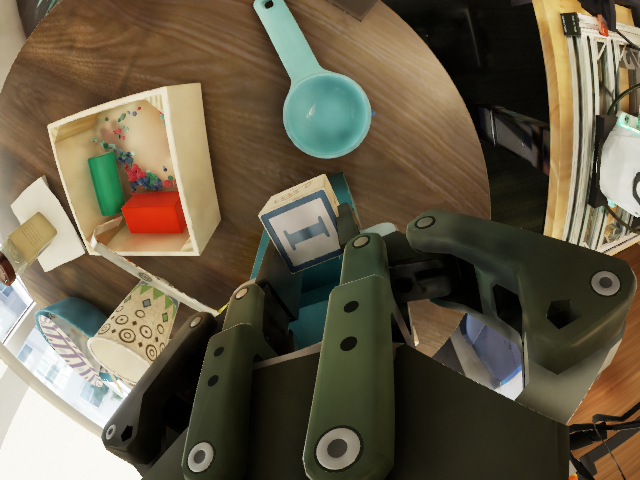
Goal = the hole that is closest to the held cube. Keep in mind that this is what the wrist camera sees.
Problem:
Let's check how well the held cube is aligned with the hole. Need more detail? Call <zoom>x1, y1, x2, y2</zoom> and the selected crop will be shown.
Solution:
<zoom>260, 160, 460, 360</zoom>
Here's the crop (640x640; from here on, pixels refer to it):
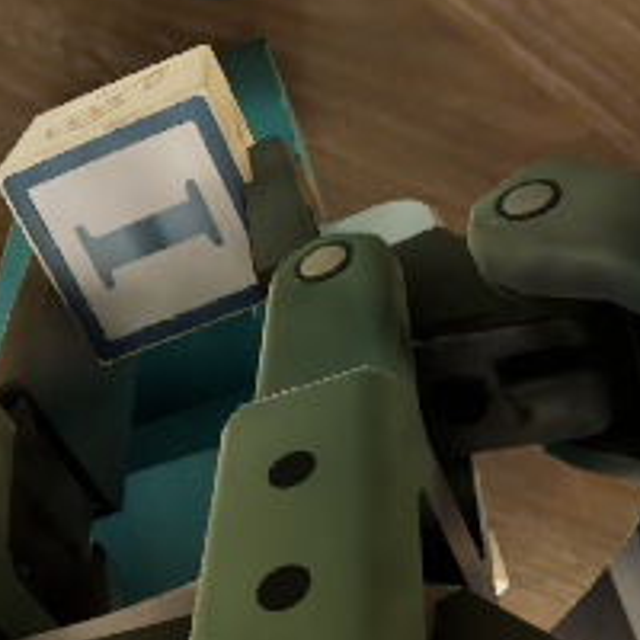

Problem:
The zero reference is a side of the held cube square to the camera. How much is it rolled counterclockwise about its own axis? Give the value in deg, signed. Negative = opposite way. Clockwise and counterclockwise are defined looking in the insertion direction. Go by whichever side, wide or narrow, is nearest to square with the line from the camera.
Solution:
-11

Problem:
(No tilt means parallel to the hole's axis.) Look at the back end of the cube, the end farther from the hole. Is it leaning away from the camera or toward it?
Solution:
Away

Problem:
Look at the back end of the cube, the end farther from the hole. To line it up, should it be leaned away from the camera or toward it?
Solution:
Toward it
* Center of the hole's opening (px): [167, 389]
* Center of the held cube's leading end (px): [200, 285]
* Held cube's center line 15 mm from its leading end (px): [158, 193]
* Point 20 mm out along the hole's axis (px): [112, 286]
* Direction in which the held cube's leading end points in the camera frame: [0.39, 0.85, 0.35]
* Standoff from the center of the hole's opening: 13.2 mm
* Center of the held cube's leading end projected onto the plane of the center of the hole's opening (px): [232, 352]
